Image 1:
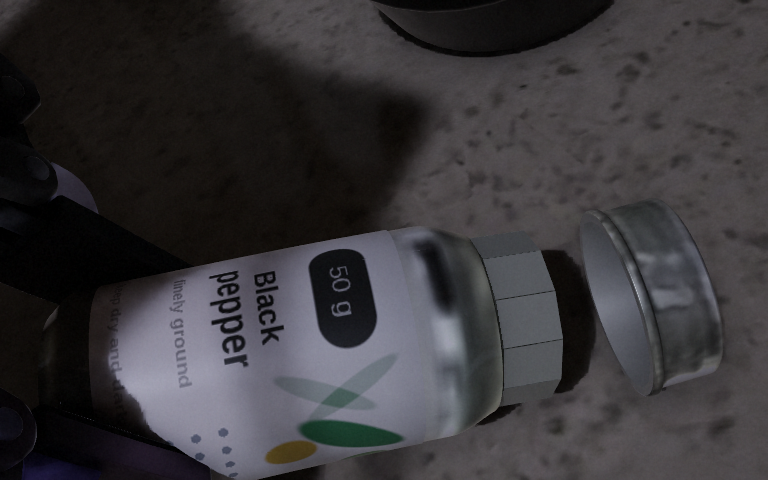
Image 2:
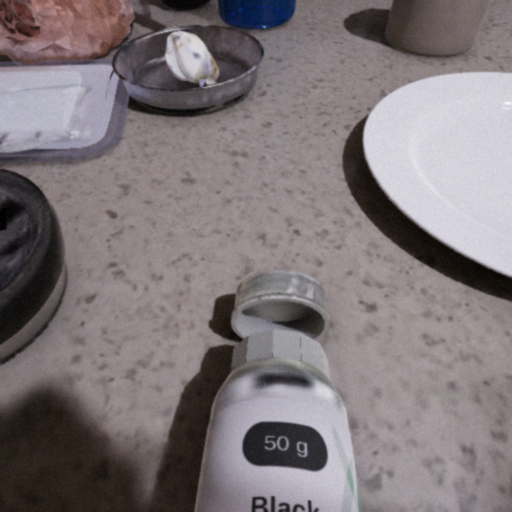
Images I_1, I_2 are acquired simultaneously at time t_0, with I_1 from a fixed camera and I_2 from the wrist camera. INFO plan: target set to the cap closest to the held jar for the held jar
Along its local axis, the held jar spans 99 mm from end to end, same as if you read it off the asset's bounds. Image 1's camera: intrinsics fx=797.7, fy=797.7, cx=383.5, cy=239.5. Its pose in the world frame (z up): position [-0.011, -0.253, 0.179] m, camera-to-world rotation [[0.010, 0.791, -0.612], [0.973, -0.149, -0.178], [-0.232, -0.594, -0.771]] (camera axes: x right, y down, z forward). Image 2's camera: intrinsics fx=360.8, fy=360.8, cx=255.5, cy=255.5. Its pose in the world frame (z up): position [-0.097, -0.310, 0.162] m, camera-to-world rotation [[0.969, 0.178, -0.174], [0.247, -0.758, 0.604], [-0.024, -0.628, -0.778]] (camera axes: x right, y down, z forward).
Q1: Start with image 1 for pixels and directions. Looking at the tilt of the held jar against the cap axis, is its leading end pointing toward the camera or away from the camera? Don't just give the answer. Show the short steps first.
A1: If it were straight, the held jar would be seen about 82° from end-on
It's seen about 72° from end-on
Its rear end leans 82 - 72 = 10° toward the camera, so its leading end points away from the camera
=> Away
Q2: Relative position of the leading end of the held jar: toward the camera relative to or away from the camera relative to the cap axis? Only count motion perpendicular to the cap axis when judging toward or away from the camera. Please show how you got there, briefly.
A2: Image 1: leading end at (530, 312), cap at (614, 302)
Image 2: leading end at (278, 361), cap at (279, 325)
Let g be the gap along the axis, d the offset away from image 1's camera, and s the offset downward in image 1
s ≈ -3.0 mm
In image 1 it looks 17.7 mm out along the axis: 0.97 g + 0.24 d = 17.7
In image 2 it looks -0.4 mm across the axis (right is positive): -0.54 d + 0.84 s = -0.4
Solving: g = 19.2 mm, d = -3.9 mm
=> Toward
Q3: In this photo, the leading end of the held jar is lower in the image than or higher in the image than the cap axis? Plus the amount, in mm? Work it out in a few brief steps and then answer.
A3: Leading end at (530, 312), cap at (614, 302)
Gap along the axis ≈ 19.2 mm
Pushed straight in, it lands at (615, 288)
Its miss has a component of 14.0 px up in the image
Scale that way ≈ 4.59 px/mm
Offset = 14.0 / 4.59 = 3.1 mm
=> Higher, 3.1 mm
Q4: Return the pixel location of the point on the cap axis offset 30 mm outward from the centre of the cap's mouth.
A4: (485, 340)
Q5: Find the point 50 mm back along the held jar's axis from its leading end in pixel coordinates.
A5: (302, 350)
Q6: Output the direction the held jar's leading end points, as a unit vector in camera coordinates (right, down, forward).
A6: [0.98, -0.14, 0.14]
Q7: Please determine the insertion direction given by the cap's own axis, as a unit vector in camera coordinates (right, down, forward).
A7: [0.96, -0.28, -0.01]
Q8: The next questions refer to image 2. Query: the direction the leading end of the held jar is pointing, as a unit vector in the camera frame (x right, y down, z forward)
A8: [0.05, -0.59, 0.80]
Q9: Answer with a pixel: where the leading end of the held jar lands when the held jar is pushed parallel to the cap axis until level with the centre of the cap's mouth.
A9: (278, 318)
